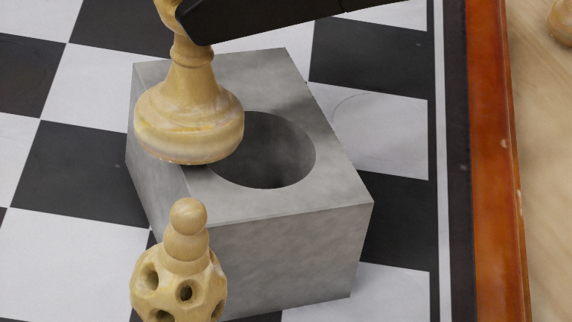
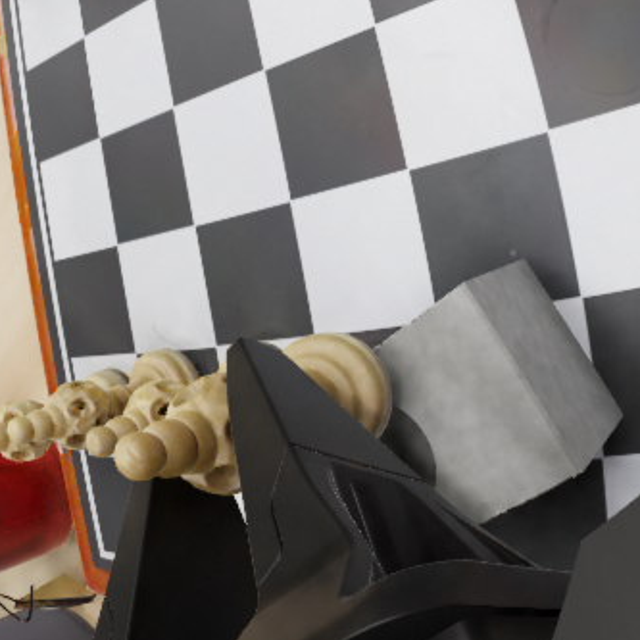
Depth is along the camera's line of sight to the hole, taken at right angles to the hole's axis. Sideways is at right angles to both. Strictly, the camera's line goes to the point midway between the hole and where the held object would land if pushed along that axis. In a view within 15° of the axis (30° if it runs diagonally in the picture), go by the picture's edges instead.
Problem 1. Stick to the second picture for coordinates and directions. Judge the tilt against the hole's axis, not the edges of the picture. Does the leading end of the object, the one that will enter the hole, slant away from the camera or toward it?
away

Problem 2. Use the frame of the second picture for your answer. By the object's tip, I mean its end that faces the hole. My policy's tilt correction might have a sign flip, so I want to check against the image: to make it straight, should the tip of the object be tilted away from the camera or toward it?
The tip should be tilted toward the camera.

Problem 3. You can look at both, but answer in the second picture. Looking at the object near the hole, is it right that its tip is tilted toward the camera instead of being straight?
No

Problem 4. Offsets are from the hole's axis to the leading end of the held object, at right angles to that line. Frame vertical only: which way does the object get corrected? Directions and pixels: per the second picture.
Toward the bottom
